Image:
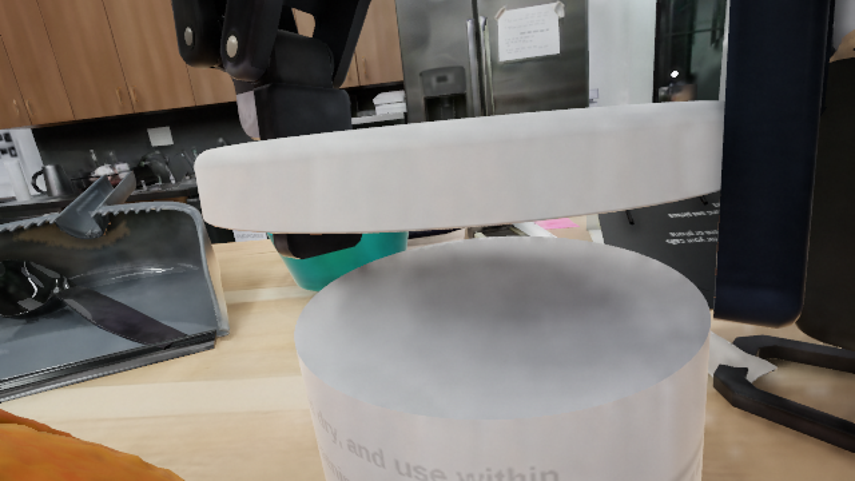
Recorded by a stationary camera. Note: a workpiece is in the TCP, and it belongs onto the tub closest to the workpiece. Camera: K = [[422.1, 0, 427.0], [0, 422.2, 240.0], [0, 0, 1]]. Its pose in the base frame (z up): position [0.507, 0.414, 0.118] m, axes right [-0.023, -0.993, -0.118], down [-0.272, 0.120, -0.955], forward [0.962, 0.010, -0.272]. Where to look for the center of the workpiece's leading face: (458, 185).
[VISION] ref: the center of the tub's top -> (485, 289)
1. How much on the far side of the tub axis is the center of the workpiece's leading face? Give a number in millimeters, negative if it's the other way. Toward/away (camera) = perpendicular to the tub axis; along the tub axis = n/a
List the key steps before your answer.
Bottom at (458, 185), tub at (485, 289)
Gap along the axis ≈ 21.7 mm
Pushed straight on, it lands at (469, 300)
Its miss has a component of 9.4 px towards the camera
Scale that way ≈ 2.12 px/mm
Offset = 9.4 / 2.12 = 4.4 mm
So: -4.4
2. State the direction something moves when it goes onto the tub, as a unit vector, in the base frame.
[0.00, 0.00, -1.00]
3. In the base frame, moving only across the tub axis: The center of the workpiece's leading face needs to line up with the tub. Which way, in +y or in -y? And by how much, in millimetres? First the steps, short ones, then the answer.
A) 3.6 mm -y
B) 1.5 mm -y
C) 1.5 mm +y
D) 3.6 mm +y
Move right ≈ 3.2 mm, along [-0.10, -0.99, 0.00]
Move away from the camera ≈ 4.4 mm, along [0.99, -0.10, 0.00]
y: 3.2 × -0.99 + 4.4 × -0.1 = -3.6 mm
So: A
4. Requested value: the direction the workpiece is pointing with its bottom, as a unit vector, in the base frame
[-0.06, 0.03, -1.00]
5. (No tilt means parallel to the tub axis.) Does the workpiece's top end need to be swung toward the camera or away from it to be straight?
The top end needs to be swung toward the camera.
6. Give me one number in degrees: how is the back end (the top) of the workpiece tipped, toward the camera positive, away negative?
-3°
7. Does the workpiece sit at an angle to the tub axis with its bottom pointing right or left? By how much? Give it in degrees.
left, 1°
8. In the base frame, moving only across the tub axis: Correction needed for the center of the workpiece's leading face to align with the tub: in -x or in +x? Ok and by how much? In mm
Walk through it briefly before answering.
Move right ≈ 3.2 mm, along [-0.10, -0.99, 0.00]
Move away from the camera ≈ 4.4 mm, along [0.99, -0.10, 0.00]
x: 3.2 × -0.1 + 4.4 × 0.99 = 4.0 mm
So: +x, 4.0 mm
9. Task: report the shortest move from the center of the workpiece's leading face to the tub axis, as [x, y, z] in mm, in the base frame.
[4.1, -3.6, 0.0]
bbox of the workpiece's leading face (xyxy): [204, 162, 745, 237]
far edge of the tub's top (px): (478, 237)
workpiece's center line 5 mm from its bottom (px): (456, 155)
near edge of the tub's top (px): (503, 419)
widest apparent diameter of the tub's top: 419 px
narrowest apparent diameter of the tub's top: 181 px
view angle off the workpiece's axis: 85°
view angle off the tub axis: 67°
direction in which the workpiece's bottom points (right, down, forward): [0.09, 0.97, 0.22]
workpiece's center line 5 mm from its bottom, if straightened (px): (455, 156)
